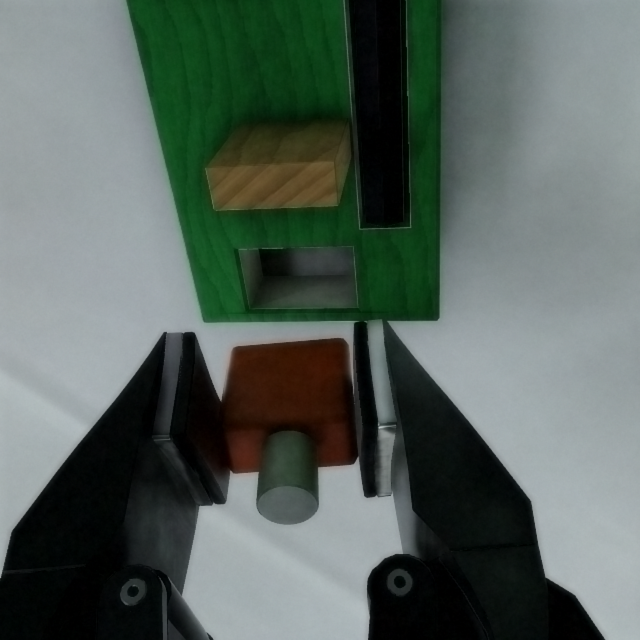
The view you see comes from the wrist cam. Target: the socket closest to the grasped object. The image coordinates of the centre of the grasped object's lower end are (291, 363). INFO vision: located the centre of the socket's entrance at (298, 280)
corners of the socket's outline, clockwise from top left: (235, 249), (354, 246), (359, 310), (247, 312)
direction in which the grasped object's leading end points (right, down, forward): [-0.02, -0.57, 0.82]
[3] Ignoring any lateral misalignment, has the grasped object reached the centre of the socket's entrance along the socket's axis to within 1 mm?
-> no
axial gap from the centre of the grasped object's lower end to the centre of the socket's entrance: 21.1 mm
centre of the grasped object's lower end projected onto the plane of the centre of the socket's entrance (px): (307, 307)
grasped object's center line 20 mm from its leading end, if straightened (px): (273, 431)
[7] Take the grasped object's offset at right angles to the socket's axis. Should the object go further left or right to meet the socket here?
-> left
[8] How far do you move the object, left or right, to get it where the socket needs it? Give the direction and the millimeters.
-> 3.5 mm left
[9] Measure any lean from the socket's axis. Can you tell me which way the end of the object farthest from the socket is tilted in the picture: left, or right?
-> Right
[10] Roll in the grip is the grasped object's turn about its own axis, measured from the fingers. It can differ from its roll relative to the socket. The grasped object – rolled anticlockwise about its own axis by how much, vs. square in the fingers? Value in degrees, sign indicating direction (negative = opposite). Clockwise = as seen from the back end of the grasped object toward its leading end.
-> +0.8
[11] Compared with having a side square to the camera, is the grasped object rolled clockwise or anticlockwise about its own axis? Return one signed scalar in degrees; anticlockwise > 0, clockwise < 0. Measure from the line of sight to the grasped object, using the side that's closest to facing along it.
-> +8.1
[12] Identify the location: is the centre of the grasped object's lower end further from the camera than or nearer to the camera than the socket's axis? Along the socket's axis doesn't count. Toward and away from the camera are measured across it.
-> further
